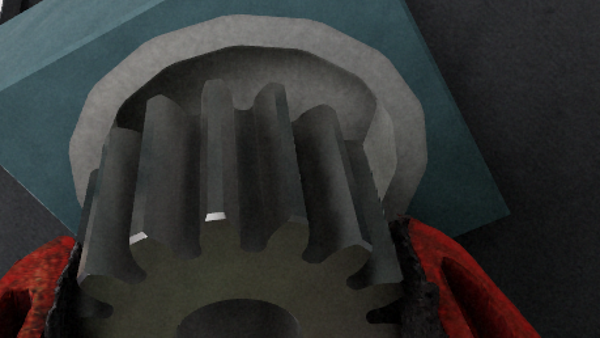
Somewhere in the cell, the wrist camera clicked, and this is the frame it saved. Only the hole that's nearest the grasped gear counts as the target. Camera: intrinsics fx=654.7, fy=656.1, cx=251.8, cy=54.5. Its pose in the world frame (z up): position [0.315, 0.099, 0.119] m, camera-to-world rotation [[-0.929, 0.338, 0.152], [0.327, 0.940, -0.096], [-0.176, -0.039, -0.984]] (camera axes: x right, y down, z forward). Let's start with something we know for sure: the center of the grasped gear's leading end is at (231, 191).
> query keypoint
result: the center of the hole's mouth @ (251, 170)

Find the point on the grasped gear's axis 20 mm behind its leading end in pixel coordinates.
(236, 303)
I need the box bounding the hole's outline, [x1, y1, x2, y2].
[103, 46, 395, 269]
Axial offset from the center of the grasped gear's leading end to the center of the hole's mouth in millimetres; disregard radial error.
4.0 mm
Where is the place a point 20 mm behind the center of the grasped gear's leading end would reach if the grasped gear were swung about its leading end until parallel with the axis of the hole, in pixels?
(236, 303)
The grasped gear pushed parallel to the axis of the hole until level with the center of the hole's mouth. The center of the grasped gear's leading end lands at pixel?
(230, 173)
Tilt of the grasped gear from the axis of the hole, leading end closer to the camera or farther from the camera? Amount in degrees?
0 degrees
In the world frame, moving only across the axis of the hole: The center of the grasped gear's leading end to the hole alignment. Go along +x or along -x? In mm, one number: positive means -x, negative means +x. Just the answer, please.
3.2
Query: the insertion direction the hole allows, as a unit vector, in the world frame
[0.00, -0.60, -0.80]
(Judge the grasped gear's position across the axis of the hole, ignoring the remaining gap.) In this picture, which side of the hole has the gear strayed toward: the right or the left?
It has strayed toward the left.
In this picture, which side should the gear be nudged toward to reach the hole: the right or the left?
It should be nudged toward the right.
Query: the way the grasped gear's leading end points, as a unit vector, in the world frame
[0.00, -0.60, -0.80]
